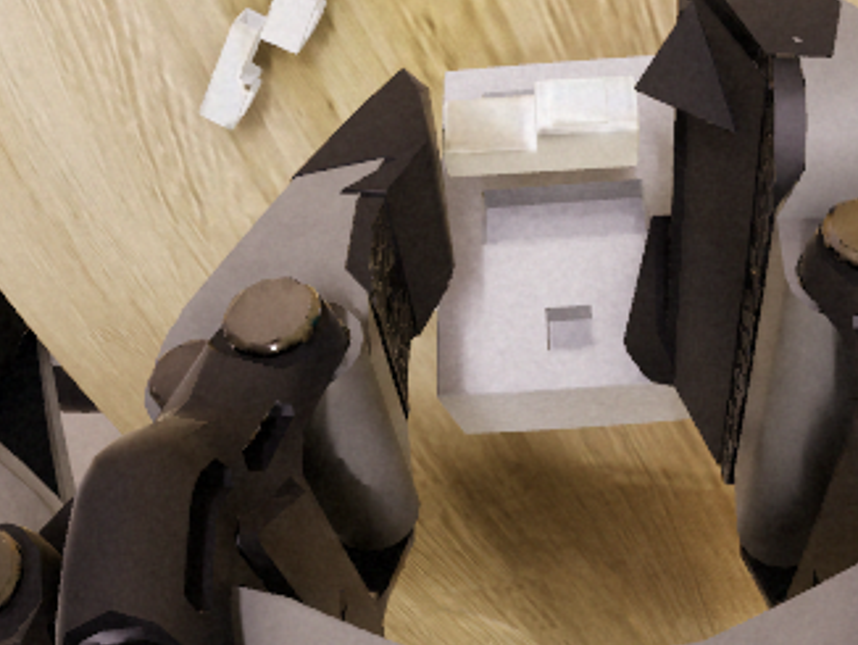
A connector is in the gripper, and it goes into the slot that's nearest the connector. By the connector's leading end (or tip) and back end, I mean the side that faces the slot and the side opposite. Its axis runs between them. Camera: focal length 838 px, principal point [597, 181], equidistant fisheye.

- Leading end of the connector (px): [542, 145]
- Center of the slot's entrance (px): [563, 211]
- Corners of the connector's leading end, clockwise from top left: [451, 124], [632, 113], [637, 167], [449, 178]
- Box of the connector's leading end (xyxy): [449, 113, 637, 178]
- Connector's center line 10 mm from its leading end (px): [537, 102]
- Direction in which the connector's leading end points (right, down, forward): [0.01, 0.51, 0.86]
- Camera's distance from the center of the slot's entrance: 13.5 cm
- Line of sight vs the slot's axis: 28 degrees
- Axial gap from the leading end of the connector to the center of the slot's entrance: 0.0214 m
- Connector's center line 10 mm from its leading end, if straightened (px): [535, 103]
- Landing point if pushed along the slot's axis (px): [553, 217]
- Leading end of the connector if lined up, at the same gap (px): [552, 138]

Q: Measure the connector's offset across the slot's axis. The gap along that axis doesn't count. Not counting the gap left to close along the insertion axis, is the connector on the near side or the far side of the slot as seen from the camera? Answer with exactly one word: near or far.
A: near

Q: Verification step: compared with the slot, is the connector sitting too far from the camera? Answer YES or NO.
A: NO

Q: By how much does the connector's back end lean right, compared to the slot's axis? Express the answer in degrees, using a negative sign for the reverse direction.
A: 1
